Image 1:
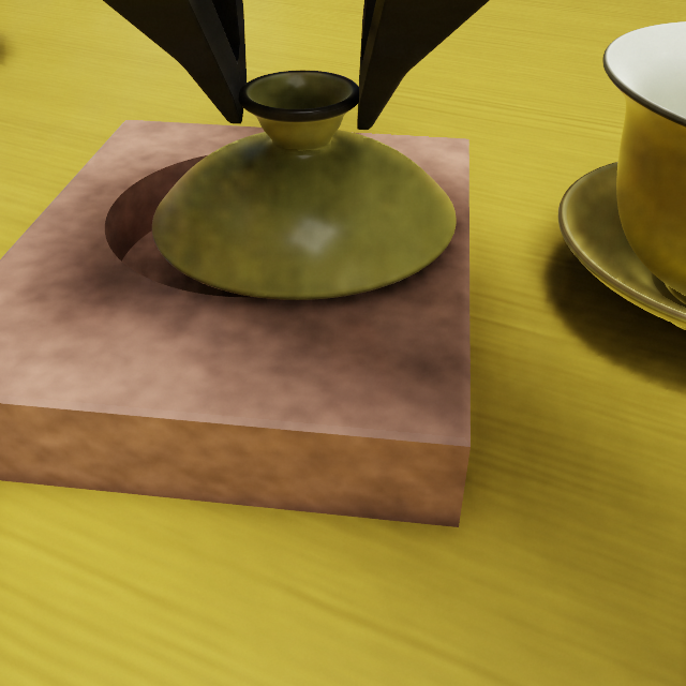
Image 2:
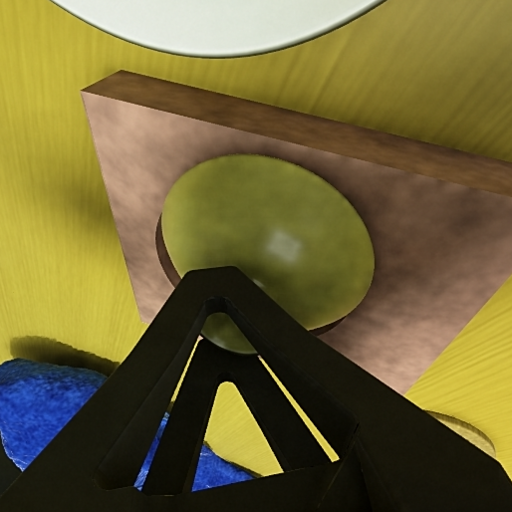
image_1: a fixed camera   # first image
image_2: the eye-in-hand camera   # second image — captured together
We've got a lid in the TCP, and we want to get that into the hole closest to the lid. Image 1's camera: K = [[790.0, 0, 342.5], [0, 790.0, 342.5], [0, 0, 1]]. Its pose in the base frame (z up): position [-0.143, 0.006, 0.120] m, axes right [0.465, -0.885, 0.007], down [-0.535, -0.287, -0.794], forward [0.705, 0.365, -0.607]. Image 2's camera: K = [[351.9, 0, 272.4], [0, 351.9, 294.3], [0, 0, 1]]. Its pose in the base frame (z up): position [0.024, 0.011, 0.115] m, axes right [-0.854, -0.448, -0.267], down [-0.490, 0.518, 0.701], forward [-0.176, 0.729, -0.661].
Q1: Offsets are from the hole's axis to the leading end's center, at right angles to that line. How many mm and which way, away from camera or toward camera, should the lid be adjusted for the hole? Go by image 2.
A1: 13 mm away from the camera.

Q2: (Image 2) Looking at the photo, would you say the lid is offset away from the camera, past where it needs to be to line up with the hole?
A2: No

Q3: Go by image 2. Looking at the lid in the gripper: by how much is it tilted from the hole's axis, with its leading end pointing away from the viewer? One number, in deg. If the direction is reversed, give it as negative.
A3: -1

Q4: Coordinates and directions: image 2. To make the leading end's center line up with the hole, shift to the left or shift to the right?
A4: Left

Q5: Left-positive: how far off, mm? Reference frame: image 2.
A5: -1 mm
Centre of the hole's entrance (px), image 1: x=261, y=211
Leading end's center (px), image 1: x=304, y=217
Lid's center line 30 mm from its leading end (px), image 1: x=300, y=102
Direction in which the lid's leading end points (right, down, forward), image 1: [0.01, 0.80, 0.60]
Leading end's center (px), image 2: x=263, y=257
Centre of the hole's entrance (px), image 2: x=252, y=276
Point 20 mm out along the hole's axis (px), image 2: x=234, y=314
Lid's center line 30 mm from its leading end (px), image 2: x=234, y=321
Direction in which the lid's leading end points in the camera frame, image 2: [0.27, -0.71, 0.65]
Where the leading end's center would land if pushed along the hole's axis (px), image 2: x=264, y=255
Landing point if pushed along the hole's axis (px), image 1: x=305, y=221

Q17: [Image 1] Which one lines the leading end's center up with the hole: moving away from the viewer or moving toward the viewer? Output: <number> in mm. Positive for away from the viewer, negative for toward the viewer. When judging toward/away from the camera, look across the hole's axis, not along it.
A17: 6

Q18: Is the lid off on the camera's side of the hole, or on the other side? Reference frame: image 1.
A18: the camera's side

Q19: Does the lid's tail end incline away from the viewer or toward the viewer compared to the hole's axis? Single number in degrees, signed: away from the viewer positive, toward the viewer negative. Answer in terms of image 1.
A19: 0
